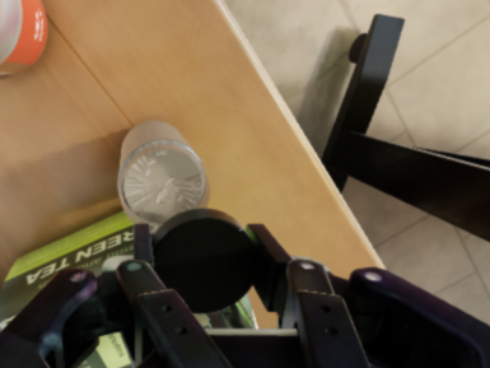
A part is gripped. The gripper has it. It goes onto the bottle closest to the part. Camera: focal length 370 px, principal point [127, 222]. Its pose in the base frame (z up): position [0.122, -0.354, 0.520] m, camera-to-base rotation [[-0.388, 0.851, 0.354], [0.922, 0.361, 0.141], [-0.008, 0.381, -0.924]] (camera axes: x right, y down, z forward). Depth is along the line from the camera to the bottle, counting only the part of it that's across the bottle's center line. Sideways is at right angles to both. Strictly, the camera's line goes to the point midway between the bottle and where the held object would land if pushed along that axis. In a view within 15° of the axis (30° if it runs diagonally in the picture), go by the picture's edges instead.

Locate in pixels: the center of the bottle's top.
[162, 186]

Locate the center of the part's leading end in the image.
[199, 255]

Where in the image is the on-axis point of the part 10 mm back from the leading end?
[203, 267]

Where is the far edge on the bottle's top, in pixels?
[174, 221]

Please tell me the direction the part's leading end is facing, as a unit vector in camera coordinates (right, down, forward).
[0.01, -0.39, 0.92]

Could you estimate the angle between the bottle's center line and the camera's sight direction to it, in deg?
18°

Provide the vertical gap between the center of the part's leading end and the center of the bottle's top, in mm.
22 mm

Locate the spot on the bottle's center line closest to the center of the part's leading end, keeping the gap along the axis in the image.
[167, 202]

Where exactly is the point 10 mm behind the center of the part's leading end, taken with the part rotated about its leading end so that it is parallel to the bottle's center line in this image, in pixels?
[203, 266]

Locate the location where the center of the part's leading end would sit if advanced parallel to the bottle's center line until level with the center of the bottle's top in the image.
[191, 235]

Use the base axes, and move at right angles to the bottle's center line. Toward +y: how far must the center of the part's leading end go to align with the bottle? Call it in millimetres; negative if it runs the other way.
-24

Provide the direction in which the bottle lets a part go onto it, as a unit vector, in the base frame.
[0.00, 0.00, -1.00]

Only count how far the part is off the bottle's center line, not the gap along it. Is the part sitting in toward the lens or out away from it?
out

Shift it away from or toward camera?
Toward

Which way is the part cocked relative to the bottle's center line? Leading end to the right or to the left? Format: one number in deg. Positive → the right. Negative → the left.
0
